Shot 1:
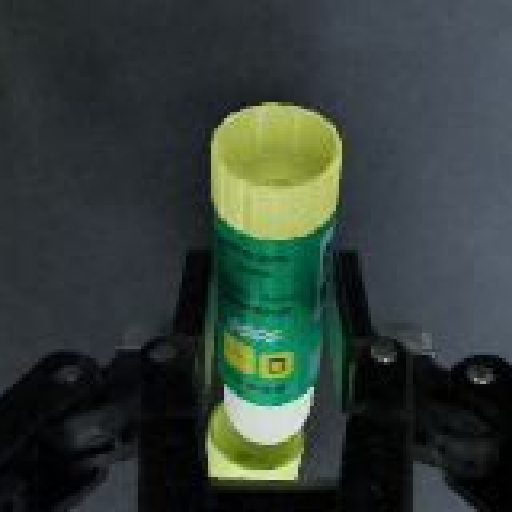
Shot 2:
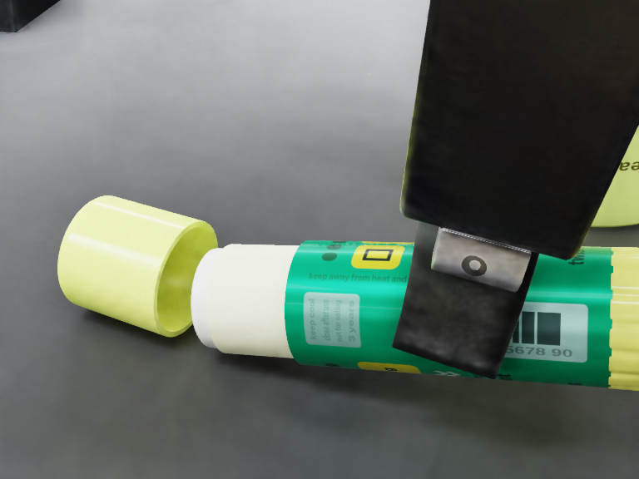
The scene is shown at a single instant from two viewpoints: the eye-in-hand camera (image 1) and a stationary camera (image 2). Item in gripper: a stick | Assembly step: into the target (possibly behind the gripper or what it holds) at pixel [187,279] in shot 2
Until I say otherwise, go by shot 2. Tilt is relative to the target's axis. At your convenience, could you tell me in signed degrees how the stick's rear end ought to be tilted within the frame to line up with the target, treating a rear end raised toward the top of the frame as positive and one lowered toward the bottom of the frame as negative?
-13.4°

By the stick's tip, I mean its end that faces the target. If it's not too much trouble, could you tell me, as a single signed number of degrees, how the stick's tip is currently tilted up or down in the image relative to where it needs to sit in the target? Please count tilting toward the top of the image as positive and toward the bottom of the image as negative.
-13.4°

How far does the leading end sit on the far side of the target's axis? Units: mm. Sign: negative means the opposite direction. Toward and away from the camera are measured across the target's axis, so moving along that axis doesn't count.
-0.6

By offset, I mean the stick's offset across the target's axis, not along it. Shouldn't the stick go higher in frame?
Yes

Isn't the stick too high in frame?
No
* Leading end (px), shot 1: (267, 407)
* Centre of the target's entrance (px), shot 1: (257, 429)
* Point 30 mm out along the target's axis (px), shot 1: (270, 359)
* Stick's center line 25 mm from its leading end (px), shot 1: (269, 360)
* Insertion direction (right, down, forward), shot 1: [-0.14, 0.89, 0.44]
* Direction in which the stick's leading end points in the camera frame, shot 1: [-0.02, 0.79, 0.61]
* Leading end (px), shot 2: (213, 297)
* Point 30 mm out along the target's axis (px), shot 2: (294, 312)
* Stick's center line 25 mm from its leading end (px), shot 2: (307, 302)
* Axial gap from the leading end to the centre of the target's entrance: 8.5 mm
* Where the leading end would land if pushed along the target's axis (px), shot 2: (183, 288)
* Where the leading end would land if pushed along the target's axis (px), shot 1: (263, 426)
